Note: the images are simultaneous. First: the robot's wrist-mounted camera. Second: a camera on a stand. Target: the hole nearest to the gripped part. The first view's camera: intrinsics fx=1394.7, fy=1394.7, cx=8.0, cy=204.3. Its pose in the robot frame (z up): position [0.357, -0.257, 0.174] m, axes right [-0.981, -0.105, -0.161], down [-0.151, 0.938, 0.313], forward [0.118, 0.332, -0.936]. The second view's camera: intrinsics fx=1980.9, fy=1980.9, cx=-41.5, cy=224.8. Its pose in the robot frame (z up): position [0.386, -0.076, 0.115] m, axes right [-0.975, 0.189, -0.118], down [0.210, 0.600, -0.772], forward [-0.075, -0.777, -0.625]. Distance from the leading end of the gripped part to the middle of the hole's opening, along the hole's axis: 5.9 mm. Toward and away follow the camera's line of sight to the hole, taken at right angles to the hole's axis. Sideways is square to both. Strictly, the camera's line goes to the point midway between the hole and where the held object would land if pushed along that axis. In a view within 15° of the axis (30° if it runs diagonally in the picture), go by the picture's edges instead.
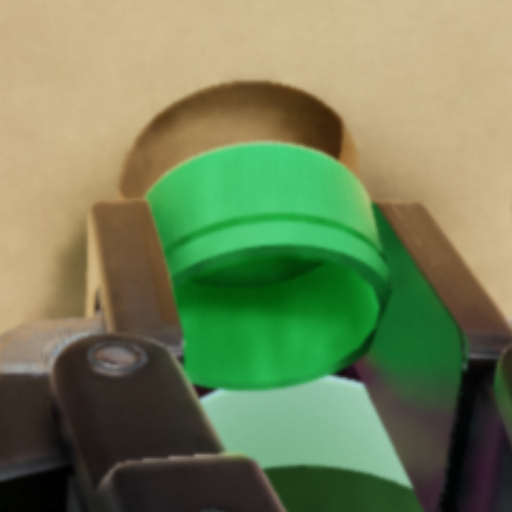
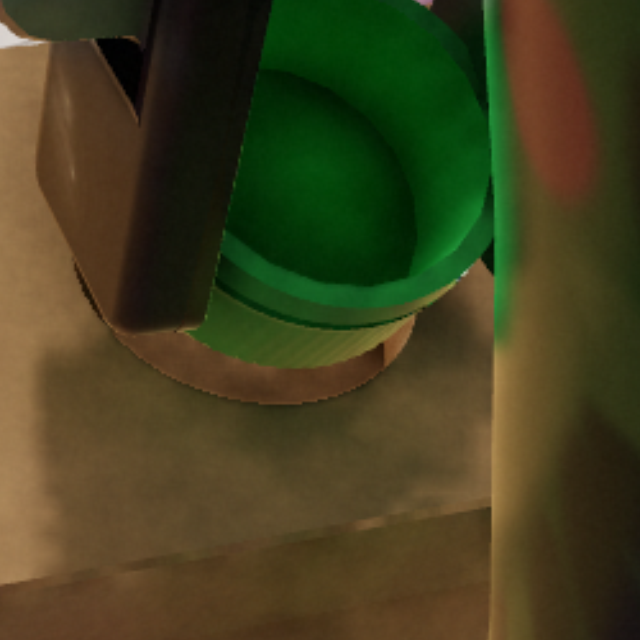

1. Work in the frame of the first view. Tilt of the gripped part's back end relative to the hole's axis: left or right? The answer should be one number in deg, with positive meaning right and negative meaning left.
-6
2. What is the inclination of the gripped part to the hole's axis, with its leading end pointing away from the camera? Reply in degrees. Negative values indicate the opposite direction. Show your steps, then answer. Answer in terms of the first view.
If it were straight, the gripped part would be seen about 35° from end-on
It's seen about 51° from end-on
Its back end leans 51 - 35 = 16° away from the camera, so its leading end points towards the camera
=> -16
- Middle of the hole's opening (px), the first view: (238, 188)
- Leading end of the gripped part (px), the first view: (248, 213)
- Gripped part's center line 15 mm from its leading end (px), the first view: (263, 312)
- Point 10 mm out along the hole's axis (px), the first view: (252, 232)
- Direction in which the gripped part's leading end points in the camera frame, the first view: [-0.01, -0.77, 0.64]
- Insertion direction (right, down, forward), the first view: [-0.03, -0.55, 0.84]
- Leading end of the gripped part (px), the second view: (263, 214)
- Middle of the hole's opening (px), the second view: (245, 258)
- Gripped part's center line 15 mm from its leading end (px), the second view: (327, 138)
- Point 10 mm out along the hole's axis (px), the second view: (274, 182)
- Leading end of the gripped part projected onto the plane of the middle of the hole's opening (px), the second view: (247, 257)
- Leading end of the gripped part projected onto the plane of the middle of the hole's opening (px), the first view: (240, 188)
